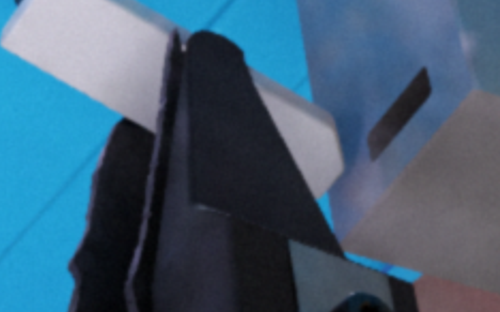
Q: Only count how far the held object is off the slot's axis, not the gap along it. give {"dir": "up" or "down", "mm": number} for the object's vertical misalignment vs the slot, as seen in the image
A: {"dir": "down", "mm": 7.8}

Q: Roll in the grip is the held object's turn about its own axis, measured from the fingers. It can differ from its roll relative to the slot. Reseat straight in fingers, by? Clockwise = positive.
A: +12°

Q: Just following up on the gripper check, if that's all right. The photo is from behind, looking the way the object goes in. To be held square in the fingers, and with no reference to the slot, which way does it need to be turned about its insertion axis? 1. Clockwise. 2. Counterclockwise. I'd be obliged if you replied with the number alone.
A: 1

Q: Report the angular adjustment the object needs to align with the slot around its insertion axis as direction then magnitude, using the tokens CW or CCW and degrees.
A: CW 13

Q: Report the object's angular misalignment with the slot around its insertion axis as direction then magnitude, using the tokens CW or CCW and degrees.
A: CCW 13

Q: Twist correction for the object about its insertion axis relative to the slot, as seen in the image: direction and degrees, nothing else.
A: clockwise 13°

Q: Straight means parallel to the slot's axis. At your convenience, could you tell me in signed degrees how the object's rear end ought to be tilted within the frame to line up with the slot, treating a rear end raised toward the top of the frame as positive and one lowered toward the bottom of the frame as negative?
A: -13°

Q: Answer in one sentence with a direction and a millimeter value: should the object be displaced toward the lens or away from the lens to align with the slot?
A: It should be displaced 7.1 mm toward the lens.

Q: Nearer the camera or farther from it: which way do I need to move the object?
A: Nearer the camera.

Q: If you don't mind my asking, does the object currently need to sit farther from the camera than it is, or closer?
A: closer

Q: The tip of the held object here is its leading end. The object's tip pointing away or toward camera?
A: toward

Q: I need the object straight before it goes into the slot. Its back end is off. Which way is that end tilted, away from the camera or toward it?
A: Away from the camera.
